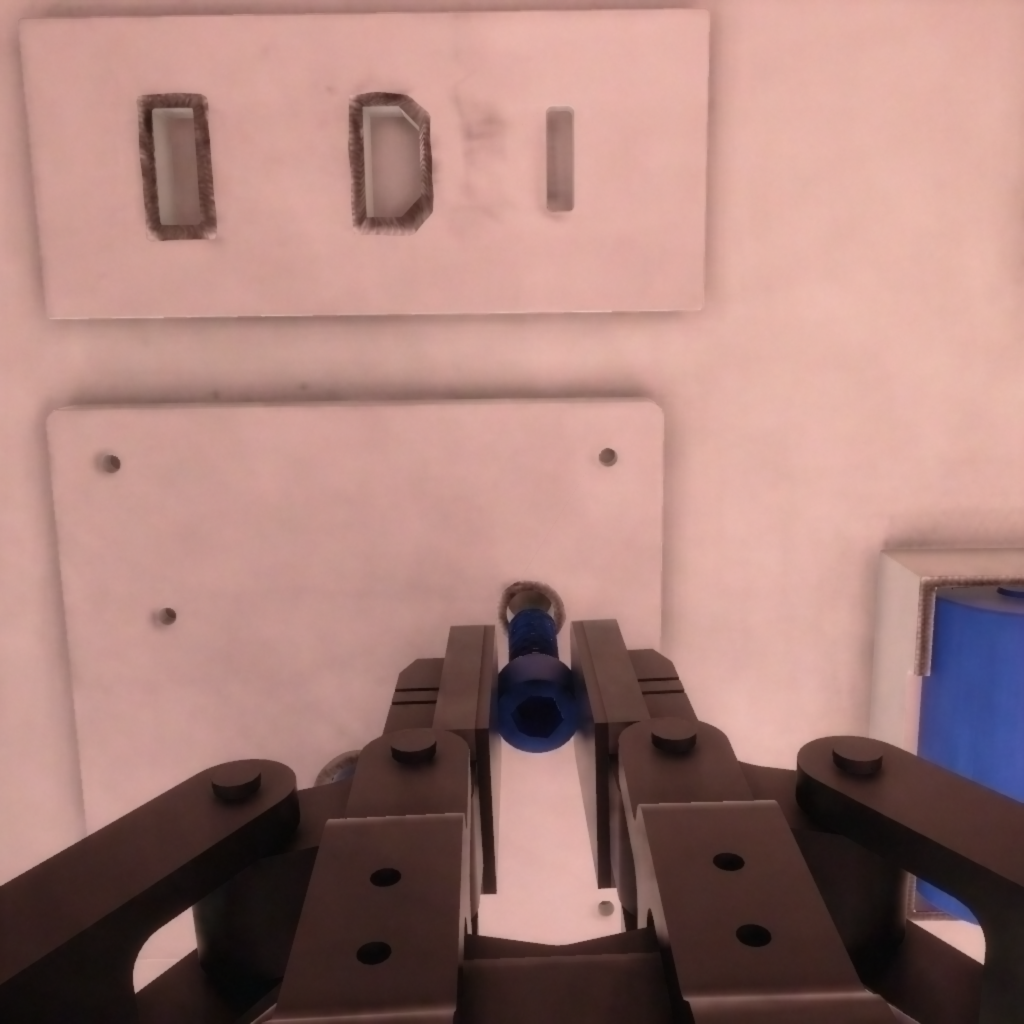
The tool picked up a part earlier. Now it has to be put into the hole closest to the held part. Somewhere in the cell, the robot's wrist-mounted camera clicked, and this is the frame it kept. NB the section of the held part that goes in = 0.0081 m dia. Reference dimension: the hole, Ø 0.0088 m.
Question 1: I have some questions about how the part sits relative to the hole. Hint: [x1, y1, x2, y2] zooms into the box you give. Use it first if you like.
[390, 490, 630, 730]
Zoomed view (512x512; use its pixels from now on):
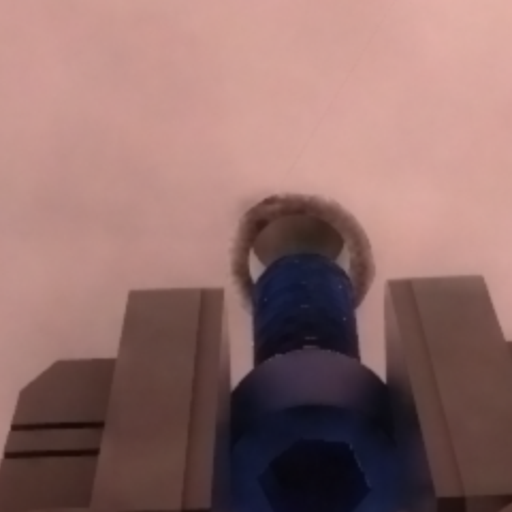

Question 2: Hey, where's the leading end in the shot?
(302, 295)

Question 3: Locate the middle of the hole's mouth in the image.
(299, 263)

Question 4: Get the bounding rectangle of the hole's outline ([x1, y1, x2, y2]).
[249, 213, 349, 311]

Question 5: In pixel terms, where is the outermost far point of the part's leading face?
(305, 341)

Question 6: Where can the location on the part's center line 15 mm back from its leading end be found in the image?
(308, 389)

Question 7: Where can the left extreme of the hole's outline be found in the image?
(248, 266)

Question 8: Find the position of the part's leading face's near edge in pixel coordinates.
(299, 249)

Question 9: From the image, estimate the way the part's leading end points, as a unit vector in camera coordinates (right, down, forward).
[-0.01, -0.35, 0.93]

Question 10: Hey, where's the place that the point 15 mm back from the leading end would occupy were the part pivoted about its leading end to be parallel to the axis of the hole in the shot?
(306, 358)

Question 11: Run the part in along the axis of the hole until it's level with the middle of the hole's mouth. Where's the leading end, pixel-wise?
(299, 241)

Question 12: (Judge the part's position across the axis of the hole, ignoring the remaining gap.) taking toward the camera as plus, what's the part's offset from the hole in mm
+2.0 mm

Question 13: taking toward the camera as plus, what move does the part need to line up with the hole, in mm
-2.0 mm

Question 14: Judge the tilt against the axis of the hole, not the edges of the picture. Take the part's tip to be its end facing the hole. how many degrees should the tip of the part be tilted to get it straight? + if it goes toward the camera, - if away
-10°

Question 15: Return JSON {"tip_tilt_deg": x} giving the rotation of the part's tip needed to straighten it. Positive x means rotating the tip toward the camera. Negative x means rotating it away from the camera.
{"tip_tilt_deg": -10}
